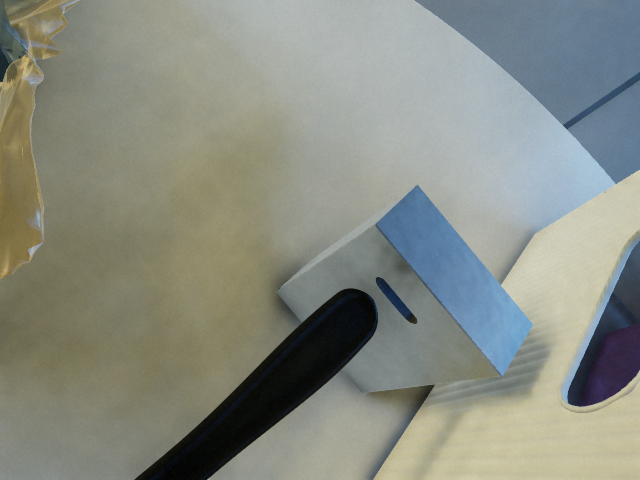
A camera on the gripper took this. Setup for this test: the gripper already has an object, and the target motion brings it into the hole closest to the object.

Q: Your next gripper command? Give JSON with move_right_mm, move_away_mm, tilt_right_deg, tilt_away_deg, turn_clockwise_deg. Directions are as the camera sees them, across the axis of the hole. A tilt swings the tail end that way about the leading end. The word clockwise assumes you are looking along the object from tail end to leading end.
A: {"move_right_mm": 6.8, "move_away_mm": 0.7, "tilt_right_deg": 4, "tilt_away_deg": -1, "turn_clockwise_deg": 0}
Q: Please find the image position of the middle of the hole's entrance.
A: (395, 300)
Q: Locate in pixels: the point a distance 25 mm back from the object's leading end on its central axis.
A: (322, 343)
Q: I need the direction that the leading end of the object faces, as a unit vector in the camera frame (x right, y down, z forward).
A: [0.68, -0.51, 0.52]
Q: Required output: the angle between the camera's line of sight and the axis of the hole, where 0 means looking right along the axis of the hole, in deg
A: 55
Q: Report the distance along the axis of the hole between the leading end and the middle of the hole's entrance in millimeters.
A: 7.1 mm
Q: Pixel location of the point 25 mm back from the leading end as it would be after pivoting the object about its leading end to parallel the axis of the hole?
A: (326, 347)
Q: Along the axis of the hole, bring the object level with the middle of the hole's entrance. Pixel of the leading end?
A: (382, 287)
